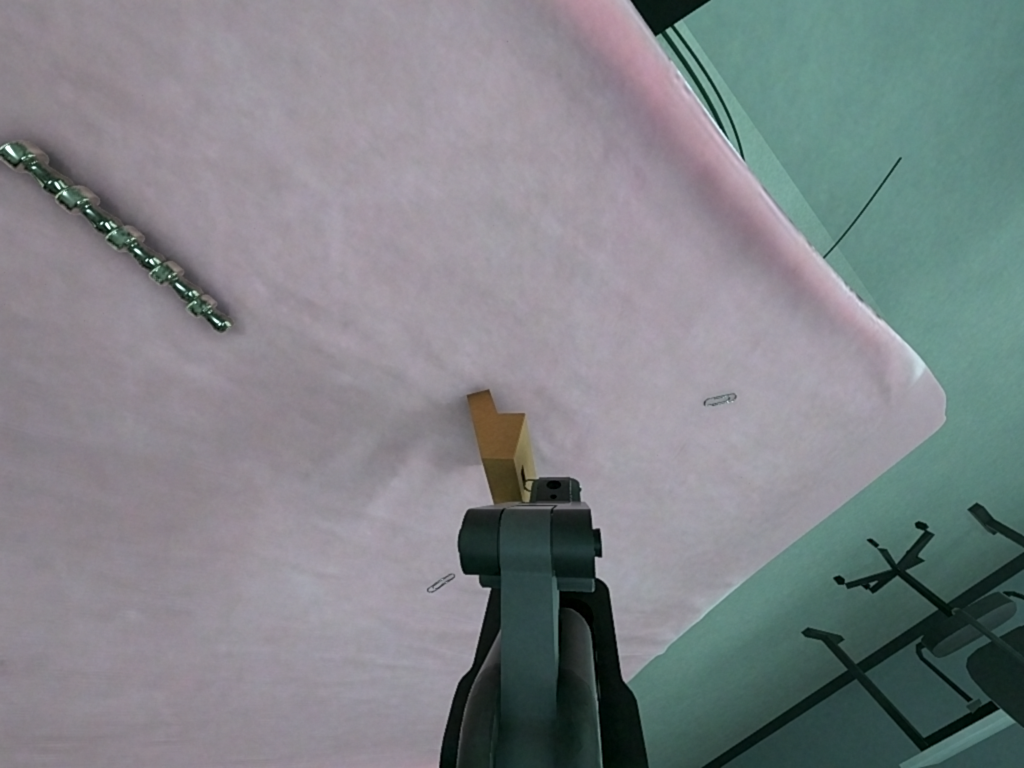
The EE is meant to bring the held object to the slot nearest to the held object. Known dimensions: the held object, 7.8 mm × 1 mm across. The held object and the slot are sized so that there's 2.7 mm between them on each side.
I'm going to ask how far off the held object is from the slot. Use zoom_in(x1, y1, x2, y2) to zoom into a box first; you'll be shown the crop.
zoom_in(490, 450, 590, 550)
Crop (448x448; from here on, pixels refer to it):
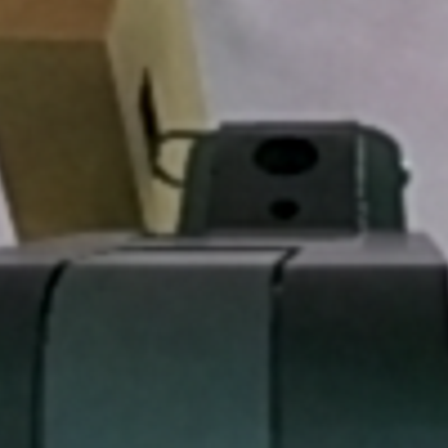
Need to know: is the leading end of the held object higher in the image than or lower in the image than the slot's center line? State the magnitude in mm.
3.8 mm lower
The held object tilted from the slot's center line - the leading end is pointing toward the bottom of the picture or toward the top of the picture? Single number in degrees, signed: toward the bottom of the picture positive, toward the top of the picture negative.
-1
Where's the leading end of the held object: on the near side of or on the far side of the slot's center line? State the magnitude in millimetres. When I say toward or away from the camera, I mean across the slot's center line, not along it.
Hard to tell from this view: probably between 10.0 mm to the near side and 0.0 mm. A closer look or another angle would help.
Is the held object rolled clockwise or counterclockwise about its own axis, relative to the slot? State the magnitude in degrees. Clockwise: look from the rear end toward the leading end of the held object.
Hard to tell from this view: somewhere between 33 deg clockwise and 4 deg clockwise. I'd look again from closer, or from another side.
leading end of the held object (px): (147, 158)
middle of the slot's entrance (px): (150, 123)
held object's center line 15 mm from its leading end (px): (283, 164)
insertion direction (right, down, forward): [-0.97, 0.04, 0.24]
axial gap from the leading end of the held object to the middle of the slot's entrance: 1.1 mm
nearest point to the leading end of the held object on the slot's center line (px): (159, 123)
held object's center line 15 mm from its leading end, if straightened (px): (284, 163)
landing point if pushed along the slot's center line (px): (137, 158)
